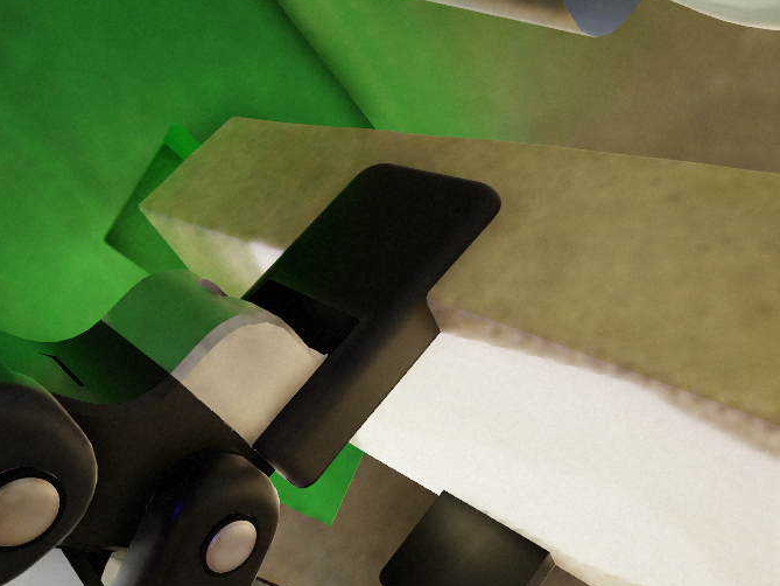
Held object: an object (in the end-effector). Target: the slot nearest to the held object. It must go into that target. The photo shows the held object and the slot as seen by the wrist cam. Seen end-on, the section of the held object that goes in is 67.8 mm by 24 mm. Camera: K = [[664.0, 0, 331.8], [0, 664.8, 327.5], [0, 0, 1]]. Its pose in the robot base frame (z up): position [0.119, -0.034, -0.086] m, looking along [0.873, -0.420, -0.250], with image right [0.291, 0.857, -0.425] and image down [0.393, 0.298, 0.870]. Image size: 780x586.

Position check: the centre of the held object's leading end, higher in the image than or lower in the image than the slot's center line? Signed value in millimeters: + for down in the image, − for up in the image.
1
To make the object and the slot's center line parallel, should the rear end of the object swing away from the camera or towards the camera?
Away
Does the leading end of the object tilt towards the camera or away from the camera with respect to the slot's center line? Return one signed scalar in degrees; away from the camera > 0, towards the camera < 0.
2
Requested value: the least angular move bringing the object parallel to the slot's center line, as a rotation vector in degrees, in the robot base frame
[-8, -3, 2]
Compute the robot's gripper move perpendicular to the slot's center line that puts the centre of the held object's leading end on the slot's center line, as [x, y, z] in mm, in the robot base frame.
[3.1, 1.1, -3.0]
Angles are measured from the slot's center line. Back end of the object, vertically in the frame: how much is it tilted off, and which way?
8°, down
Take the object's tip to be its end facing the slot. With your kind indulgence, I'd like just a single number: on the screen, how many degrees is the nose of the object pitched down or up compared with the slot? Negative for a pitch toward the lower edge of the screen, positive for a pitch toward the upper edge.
+8°
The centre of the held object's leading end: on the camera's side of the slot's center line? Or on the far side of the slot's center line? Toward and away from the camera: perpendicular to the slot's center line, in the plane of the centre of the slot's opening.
Camera's side
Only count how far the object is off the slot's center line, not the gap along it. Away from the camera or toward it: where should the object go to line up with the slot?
Away from it
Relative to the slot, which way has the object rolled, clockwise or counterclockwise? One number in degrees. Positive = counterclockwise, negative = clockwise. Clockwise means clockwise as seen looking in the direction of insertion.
-12
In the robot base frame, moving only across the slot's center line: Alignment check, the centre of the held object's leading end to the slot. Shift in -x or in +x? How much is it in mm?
+x, 3 mm
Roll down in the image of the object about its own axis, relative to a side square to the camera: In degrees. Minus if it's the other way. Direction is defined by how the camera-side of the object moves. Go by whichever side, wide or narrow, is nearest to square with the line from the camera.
-25
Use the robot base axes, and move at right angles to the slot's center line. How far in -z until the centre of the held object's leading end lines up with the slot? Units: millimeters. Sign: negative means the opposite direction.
3
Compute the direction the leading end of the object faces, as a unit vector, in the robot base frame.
[0.30, -0.94, -0.15]
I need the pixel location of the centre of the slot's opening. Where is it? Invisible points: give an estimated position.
(260, 279)
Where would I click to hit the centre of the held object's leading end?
(275, 288)
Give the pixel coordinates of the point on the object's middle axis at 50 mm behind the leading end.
(472, 371)
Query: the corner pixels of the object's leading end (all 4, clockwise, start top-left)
(132, 204), (229, 113), (373, 345), (311, 420)
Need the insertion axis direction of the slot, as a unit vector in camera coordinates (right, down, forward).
[-0.71, -0.15, 0.68]
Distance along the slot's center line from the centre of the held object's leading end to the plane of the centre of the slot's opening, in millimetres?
10 mm
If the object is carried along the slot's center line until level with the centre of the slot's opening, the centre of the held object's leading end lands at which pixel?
(244, 283)
